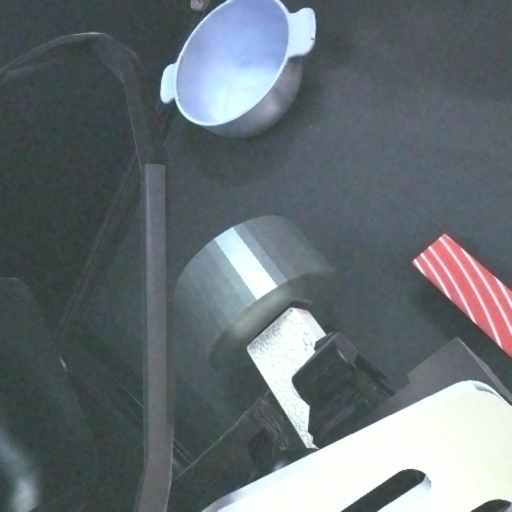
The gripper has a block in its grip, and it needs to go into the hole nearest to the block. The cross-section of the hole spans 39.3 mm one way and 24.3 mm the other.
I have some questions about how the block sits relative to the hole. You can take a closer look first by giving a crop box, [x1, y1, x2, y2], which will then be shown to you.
[200, 260, 350, 410]
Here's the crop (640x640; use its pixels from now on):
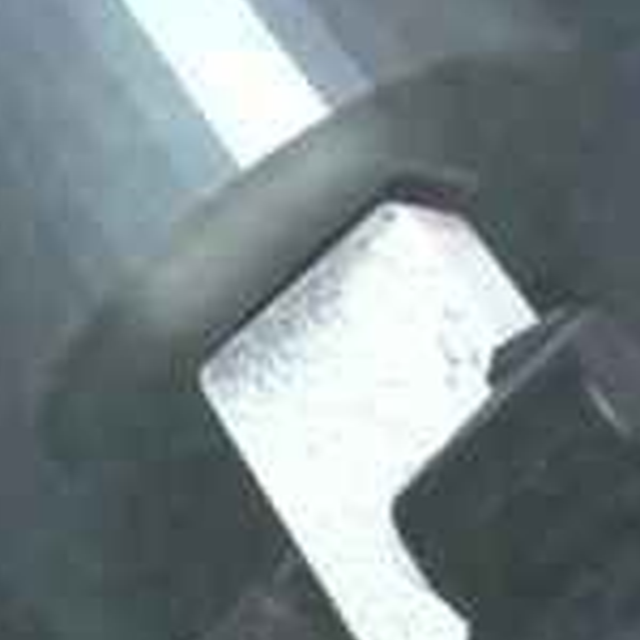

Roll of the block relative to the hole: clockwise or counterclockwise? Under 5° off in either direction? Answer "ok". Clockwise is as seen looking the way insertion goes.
ok

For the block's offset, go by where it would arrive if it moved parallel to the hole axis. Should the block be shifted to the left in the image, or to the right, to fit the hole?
It should be shifted to the right.

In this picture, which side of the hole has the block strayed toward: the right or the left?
It has strayed toward the left.

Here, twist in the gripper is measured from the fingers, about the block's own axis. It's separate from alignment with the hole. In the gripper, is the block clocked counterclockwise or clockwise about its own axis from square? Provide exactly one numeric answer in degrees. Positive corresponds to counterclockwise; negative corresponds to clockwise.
-4

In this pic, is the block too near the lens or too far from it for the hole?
Too near

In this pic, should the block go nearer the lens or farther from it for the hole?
Farther

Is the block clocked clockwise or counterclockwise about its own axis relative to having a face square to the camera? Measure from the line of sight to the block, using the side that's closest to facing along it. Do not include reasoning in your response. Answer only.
Counterclockwise

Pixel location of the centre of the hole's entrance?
(334, 273)

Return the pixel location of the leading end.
(326, 288)

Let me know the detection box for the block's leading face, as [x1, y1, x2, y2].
[190, 193, 456, 372]

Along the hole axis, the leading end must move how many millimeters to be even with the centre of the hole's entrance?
3 mm

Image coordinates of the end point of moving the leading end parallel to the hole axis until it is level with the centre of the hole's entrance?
(313, 270)
